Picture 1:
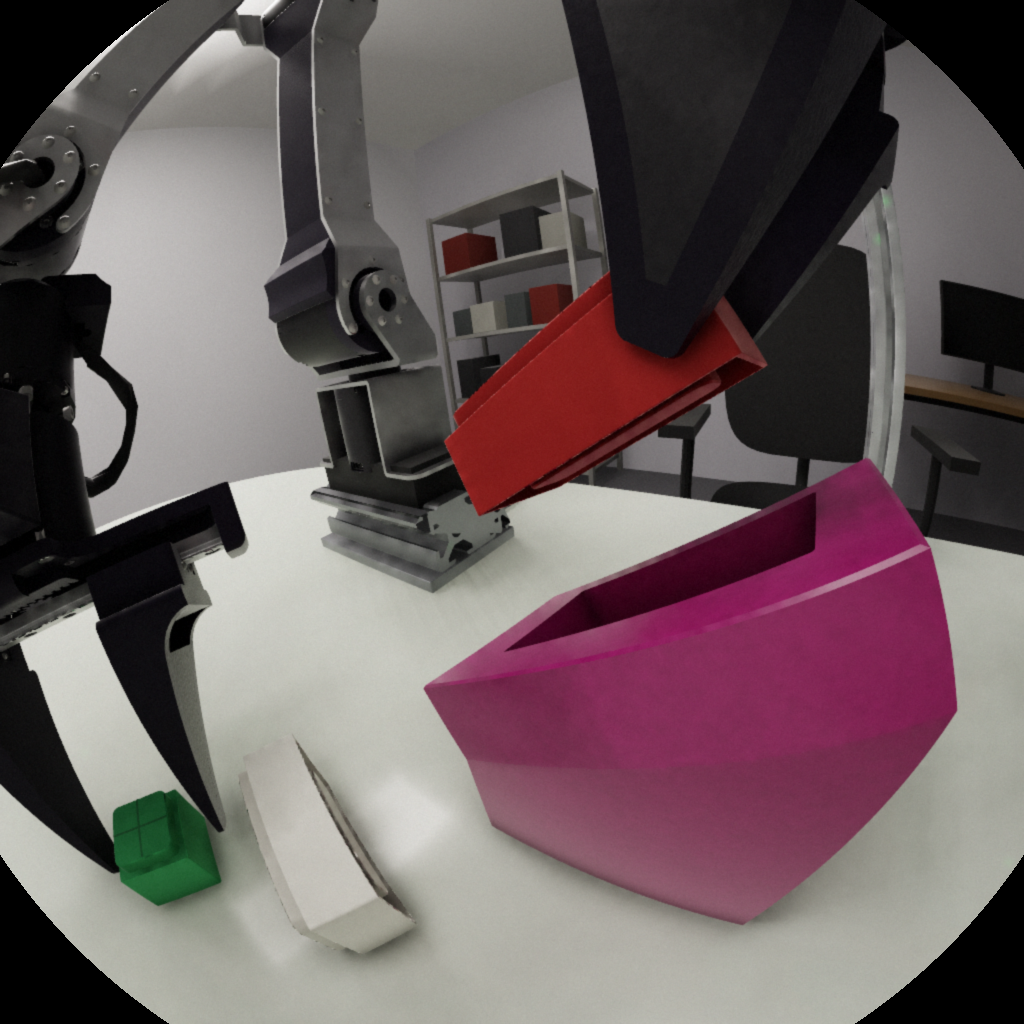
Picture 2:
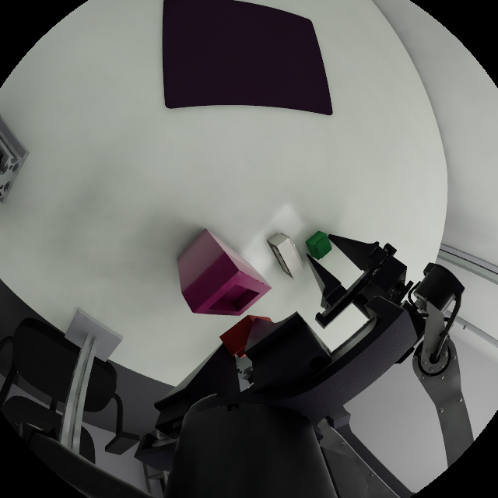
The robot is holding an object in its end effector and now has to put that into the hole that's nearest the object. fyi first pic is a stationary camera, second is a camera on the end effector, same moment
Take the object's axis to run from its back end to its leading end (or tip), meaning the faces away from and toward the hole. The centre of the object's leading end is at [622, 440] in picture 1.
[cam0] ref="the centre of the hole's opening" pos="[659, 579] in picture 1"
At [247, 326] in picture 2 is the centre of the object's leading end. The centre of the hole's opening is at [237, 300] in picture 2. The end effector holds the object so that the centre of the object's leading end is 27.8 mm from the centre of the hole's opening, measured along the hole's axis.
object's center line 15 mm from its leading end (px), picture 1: [587, 378]
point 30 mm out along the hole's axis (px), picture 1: [588, 444]
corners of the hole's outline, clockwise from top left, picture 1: [502, 652], [582, 591], [815, 491], [814, 550]
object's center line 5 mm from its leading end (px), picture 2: [250, 330]
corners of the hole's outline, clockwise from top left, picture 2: [208, 308], [235, 284], [260, 293], [238, 311]
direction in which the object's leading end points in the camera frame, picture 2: [-0.55, -0.67, 0.49]
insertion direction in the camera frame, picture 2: [-0.58, -0.67, 0.47]
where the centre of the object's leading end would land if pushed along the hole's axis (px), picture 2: [231, 303]
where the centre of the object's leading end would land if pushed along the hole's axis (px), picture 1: [685, 561]

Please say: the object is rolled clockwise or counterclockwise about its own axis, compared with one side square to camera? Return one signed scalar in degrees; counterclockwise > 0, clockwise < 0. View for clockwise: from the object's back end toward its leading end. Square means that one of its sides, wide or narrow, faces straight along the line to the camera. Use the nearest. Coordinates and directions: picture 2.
18

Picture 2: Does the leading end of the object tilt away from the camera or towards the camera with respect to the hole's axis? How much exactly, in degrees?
1 degree away

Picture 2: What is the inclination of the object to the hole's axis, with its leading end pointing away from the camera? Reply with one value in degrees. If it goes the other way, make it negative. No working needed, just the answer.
1

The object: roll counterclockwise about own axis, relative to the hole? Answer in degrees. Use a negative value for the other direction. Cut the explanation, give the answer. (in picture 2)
-1

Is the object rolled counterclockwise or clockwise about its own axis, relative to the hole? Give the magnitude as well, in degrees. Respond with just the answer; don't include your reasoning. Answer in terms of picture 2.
1 degree clockwise

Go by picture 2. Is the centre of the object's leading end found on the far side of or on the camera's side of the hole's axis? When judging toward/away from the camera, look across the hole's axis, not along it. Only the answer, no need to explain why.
camera's side
